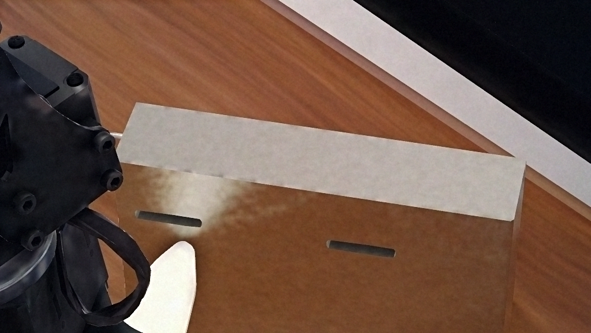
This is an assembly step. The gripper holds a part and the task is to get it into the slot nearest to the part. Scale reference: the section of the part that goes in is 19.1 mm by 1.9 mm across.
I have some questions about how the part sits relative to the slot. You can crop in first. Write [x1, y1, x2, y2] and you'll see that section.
[110, 163, 280, 333]
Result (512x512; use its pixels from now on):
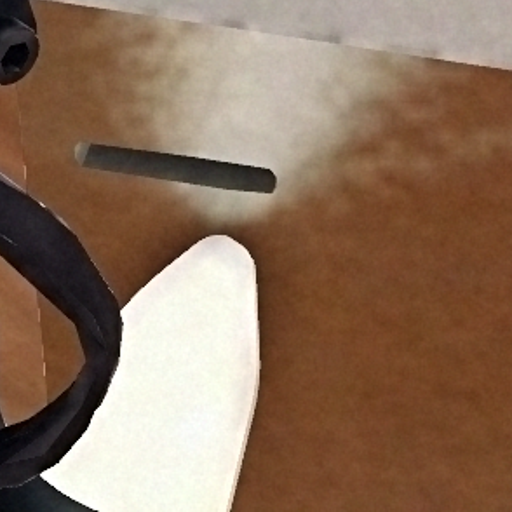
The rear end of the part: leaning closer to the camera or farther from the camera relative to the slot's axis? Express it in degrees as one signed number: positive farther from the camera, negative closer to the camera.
-0.1
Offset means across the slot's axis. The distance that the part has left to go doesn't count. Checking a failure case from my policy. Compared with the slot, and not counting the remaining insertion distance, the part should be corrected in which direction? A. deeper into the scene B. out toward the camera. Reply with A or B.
B
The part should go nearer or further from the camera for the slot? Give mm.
Nearer, 5.4 mm.
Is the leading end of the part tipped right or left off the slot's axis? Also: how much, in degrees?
Right, 0.5°
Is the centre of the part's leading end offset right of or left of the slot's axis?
Right
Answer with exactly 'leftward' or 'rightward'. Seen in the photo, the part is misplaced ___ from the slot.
rightward
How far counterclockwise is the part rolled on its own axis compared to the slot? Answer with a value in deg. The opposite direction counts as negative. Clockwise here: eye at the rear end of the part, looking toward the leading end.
+21.4
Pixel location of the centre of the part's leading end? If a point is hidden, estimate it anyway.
(220, 237)
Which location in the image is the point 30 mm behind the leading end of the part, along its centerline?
(138, 449)
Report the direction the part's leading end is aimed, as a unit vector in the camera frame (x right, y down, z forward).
[0.23, -0.67, 0.71]
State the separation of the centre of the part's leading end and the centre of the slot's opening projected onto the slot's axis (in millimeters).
1.8 mm
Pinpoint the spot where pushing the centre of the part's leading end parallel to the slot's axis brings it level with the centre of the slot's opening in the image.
(225, 224)
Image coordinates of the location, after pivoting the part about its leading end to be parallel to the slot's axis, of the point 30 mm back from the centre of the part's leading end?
(141, 451)
